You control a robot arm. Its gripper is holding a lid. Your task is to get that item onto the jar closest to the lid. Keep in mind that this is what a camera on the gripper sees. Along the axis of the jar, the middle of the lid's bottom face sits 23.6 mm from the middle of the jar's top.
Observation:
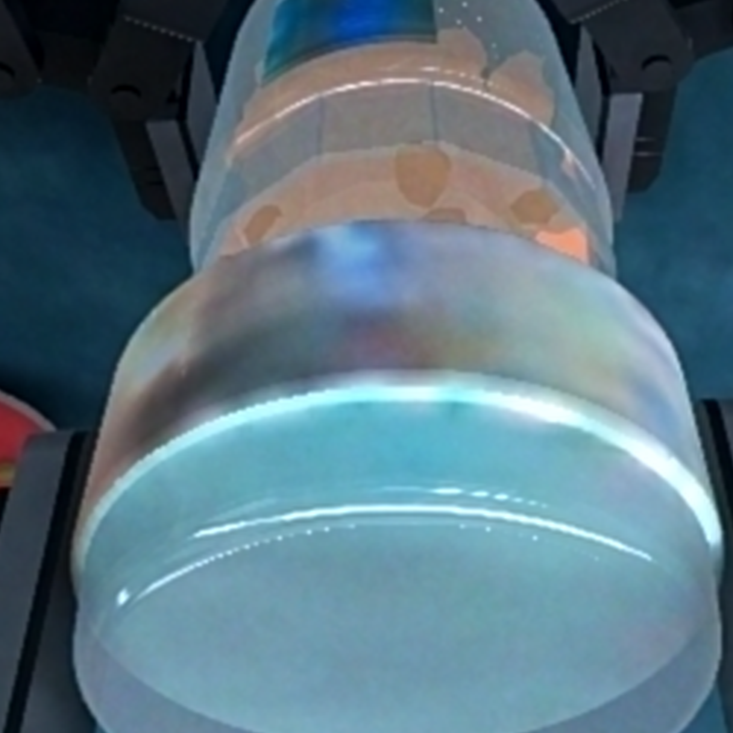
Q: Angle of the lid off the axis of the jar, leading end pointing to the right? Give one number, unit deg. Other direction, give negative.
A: +0.8

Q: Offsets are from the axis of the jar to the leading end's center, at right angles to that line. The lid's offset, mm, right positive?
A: -1 mm

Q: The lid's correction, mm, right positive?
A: 1 mm

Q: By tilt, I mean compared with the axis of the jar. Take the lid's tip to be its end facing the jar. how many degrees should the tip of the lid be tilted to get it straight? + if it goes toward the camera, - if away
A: -8.8°

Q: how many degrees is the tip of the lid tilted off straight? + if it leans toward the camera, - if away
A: +8.8°

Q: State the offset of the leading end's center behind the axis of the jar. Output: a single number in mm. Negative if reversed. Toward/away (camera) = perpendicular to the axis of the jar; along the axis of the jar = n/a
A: -4
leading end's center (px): (401, 431)
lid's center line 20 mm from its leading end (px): (401, 582)
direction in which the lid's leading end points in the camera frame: [-0.03, -0.62, 0.79]
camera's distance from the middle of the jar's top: 16.1 cm
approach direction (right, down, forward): [-0.05, -0.49, 0.87]
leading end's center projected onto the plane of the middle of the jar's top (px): (399, 311)
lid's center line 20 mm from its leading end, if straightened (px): (403, 564)
